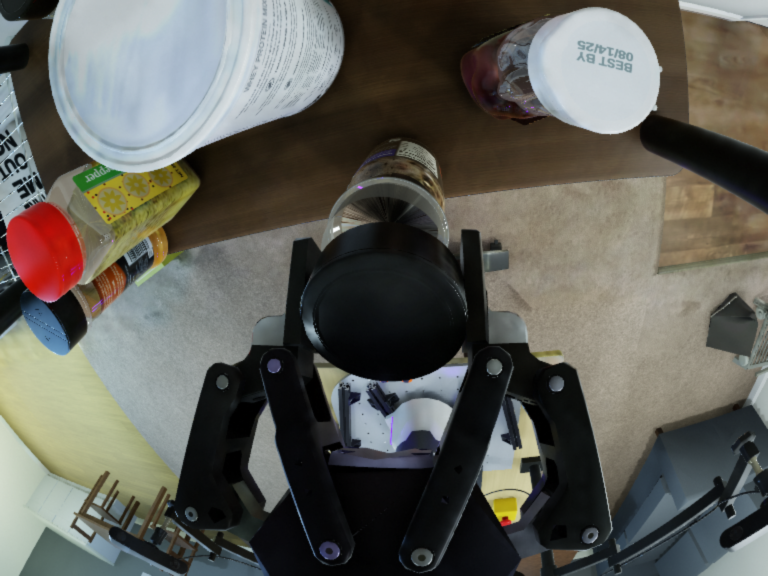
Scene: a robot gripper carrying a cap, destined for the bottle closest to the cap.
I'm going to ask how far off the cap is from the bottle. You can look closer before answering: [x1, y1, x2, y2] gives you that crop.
[210, 70, 520, 380]
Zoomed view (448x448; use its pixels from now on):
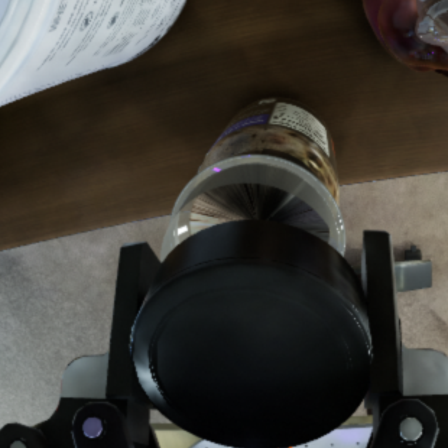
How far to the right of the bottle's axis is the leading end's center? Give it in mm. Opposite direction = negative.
4
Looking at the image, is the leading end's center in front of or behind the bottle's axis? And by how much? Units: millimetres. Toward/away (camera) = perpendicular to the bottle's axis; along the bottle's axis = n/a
3 mm behind
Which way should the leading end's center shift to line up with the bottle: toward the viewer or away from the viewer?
toward
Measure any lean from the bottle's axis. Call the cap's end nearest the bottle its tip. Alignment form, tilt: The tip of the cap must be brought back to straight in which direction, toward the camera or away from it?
The tip must be brought back 4° away from the camera.
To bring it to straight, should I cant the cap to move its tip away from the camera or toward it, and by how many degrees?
Tip away from the camera, 4°
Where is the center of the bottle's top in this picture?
(255, 243)
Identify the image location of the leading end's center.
(257, 318)
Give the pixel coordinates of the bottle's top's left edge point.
(167, 226)
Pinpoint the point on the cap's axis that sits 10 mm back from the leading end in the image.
(253, 344)
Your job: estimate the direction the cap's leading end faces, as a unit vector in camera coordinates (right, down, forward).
[0.10, -0.58, 0.81]
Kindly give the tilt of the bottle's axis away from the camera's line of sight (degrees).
25
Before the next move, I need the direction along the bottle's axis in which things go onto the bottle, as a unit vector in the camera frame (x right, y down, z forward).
[0.10, -0.52, 0.85]
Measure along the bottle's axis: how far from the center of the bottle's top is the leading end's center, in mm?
34 mm
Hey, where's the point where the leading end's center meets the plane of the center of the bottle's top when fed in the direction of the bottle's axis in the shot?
(268, 256)
